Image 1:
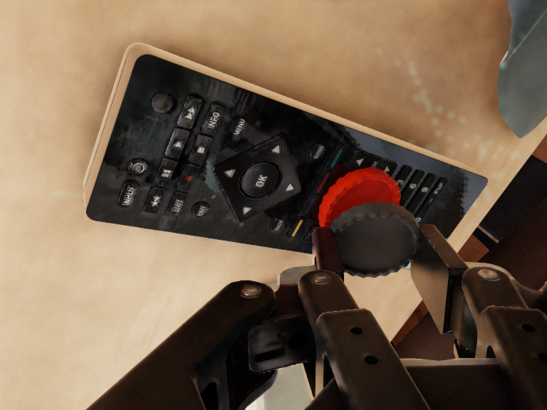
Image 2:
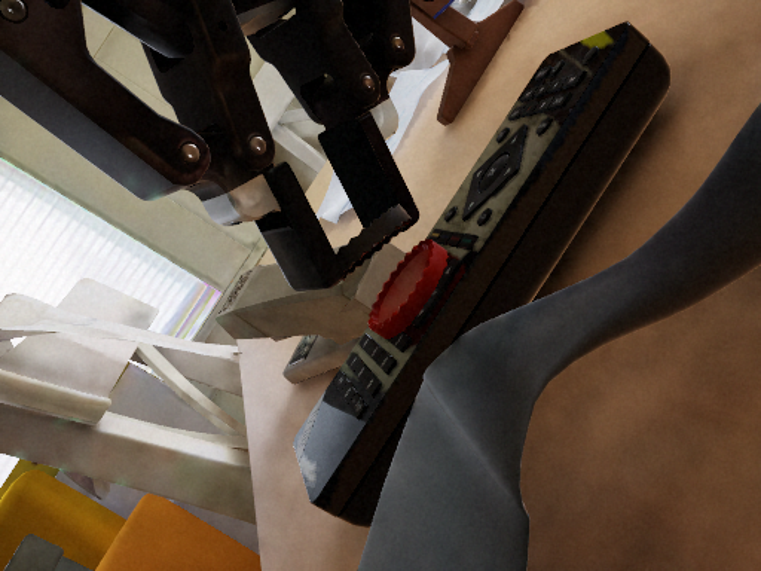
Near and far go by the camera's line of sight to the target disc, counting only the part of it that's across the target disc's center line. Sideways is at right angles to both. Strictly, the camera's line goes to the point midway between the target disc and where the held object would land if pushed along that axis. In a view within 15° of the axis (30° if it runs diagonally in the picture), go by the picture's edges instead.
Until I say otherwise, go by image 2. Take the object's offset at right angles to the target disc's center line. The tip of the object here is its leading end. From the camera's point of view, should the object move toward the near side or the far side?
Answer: Toward the near side.
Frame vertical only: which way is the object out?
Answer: Toward the top
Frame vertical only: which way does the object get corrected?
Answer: Toward the bottom
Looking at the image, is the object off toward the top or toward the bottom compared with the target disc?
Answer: It's off toward the top of the image.
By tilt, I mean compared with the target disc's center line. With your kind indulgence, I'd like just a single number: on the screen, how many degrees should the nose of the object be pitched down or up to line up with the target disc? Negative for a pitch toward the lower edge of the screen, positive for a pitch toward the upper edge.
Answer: +17°
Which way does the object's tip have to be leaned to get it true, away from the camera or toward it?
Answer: Away
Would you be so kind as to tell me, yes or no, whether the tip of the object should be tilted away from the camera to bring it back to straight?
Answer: Yes
